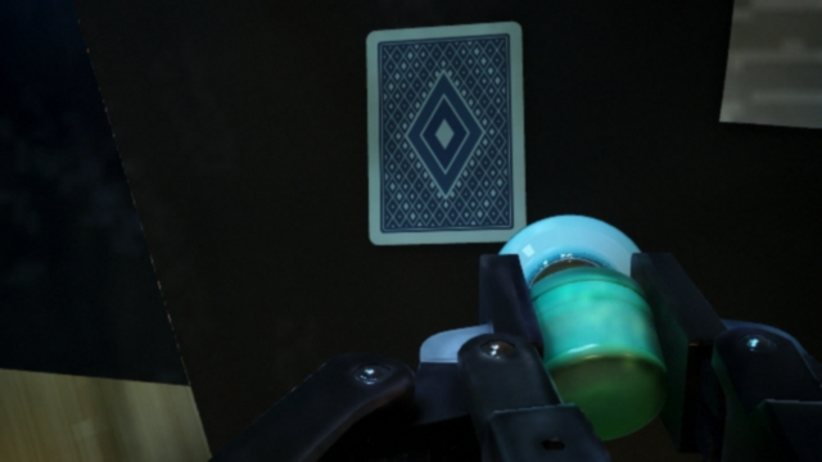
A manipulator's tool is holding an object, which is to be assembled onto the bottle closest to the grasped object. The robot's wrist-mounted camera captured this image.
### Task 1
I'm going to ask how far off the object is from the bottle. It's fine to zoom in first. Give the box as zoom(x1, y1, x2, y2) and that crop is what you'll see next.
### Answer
zoom(420, 230, 650, 460)
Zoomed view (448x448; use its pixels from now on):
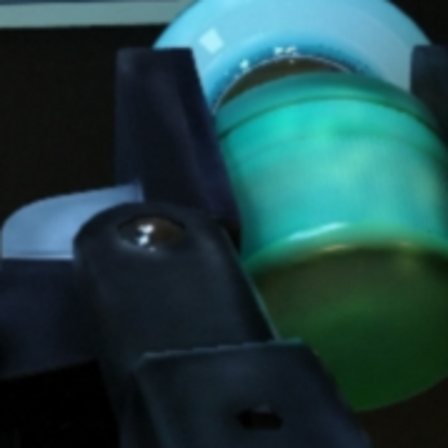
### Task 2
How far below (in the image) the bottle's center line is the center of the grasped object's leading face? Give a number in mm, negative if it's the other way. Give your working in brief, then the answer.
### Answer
Leading end at (312, 168), bottle at (305, 159)
Gap along the axis ≈ 15.8 mm
Pushed straight on, it lands at (307, 159)
Its miss has a component of 0.4 px toward the top of the picture
Scale that way ≈ 9.46 px/mm
Offset = 0.4 / 9.46 = 0.0 mm
Answer: 0.0
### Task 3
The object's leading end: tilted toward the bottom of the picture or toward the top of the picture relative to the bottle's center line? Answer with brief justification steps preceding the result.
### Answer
Leading end at (312, 168)
20 mm back along its center line: (348, 330)
If it were straight, that would be at (319, 181)
The difference has a component of 154.4 px toward the bottom of the picture
At about 11.64 px/mm, that's 154.4 / 11.64 = 13.3 mm
Its tail end leans asin(13.3 / 20) = 42° that way, so its leading end points toward the top of the picture
Answer: Up
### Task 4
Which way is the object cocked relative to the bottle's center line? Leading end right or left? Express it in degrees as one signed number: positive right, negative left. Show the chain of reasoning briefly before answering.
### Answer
Leading end at (312, 168)
20 mm back along its center line: (348, 330)
If it were straight, that would be at (319, 181)
The difference has a component of 30.6 px right
At about 11.82 px/mm, that's 30.6 / 11.82 = 2.6 mm
Its tail end leans asin(2.6 / 20) = 7° that way, so its leading end points left
Answer: -7
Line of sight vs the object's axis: 46°
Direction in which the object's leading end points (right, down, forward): [-0.01, -0.63, 0.77]
